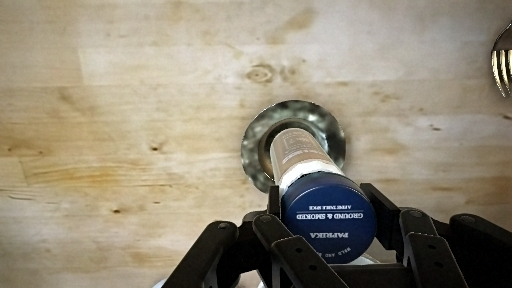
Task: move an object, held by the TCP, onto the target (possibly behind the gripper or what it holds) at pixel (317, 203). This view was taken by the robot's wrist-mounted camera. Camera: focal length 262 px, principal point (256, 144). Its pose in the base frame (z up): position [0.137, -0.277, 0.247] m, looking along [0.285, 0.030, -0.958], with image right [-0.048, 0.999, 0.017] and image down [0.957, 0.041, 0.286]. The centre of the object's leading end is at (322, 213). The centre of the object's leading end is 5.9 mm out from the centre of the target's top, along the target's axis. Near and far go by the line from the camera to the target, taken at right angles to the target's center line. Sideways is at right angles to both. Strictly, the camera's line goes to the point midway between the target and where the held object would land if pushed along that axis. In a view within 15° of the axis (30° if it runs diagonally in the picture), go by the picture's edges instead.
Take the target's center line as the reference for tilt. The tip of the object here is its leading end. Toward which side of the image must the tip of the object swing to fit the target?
Left

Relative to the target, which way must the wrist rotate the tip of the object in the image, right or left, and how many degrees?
Left, 2 degrees

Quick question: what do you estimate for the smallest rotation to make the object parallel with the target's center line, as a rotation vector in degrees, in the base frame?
[-3, 2, 0]

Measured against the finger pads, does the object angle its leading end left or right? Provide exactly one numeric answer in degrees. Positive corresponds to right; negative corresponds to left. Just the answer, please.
1

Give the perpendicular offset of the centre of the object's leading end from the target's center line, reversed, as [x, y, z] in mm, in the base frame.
[-2.9, -1.9, 0.0]

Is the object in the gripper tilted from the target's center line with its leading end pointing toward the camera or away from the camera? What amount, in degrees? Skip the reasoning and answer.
Away, 3°

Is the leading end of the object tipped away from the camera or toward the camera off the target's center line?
Away

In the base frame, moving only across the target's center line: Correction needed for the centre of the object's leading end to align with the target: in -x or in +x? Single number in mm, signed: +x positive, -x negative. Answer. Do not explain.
-2.9

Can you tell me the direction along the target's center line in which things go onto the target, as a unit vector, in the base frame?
[0.00, 0.00, -1.00]

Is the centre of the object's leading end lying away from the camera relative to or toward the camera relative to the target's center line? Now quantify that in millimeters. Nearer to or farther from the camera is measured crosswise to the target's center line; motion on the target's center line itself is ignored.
Away, 3.5 mm
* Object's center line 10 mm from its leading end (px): (326, 222)
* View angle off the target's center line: 32°
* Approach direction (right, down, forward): [-0.02, -0.29, 0.96]
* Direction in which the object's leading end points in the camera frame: [0.04, -0.26, 0.97]
